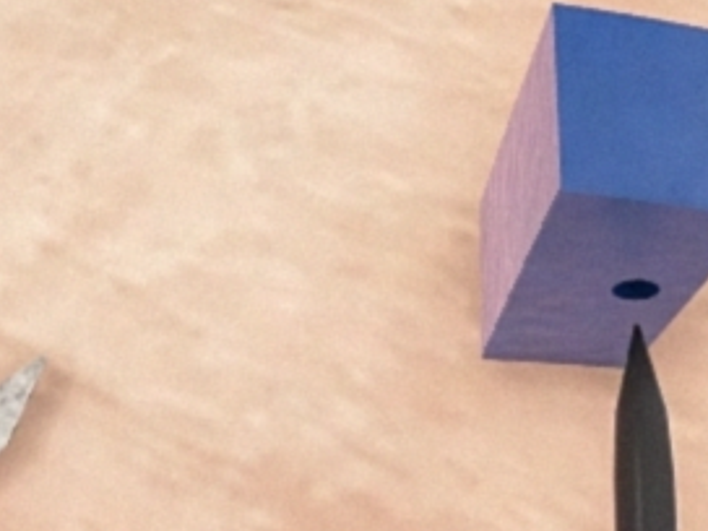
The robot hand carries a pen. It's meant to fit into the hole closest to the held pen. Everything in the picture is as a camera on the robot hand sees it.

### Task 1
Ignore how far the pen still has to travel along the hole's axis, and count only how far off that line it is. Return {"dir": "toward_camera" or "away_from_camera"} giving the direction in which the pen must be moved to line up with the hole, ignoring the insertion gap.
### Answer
{"dir": "away_from_camera"}
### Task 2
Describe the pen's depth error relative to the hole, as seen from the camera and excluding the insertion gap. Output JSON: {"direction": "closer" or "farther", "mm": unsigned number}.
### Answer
{"direction": "closer", "mm": 3.1}
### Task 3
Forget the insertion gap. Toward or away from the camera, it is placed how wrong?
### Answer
Too much toward the camera
